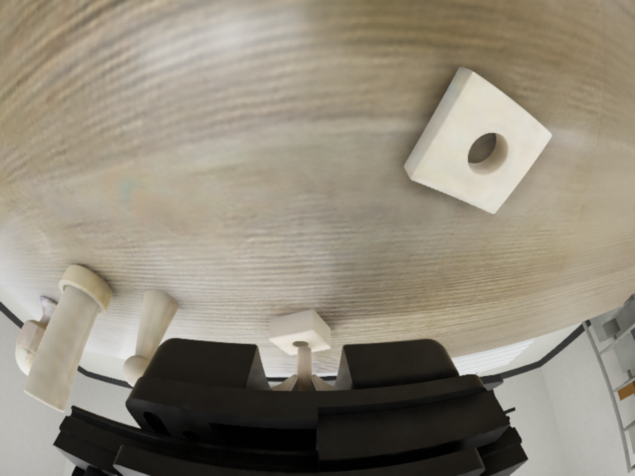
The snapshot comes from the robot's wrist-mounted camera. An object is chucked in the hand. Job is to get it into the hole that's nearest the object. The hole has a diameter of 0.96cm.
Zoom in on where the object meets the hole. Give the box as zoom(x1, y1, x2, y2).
zoom(240, 310, 340, 410)
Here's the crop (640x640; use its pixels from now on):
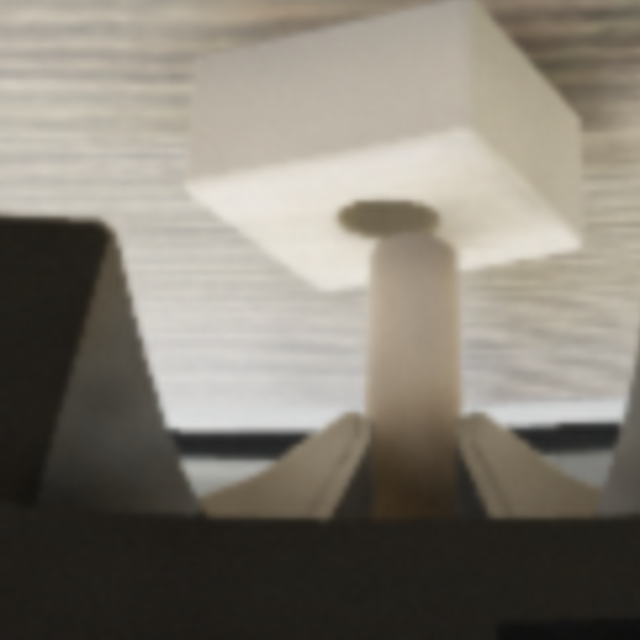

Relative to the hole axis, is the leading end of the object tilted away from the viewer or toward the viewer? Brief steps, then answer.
If it were straight, the object would be seen about 67° from end-on
It's seen about 46° from end-on
Its rear end leans 67 - 46 = 21° toward the viewer, so its leading end points away from the viewer
=> away

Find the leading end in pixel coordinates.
x=413, y=259

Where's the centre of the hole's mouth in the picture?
x=388, y=222

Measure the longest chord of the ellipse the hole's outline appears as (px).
101 px

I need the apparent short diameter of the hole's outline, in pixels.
40 px

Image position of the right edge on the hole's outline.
x=439, y=223

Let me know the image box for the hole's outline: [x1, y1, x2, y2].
[338, 202, 438, 241]

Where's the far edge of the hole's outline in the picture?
x=388, y=242

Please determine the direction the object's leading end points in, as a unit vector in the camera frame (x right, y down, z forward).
[-0.03, -0.39, 0.92]

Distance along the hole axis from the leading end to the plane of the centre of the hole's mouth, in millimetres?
2.4 mm

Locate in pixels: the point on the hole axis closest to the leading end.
x=388, y=245

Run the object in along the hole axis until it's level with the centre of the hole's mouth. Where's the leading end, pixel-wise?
x=414, y=236

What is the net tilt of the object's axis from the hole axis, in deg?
21°
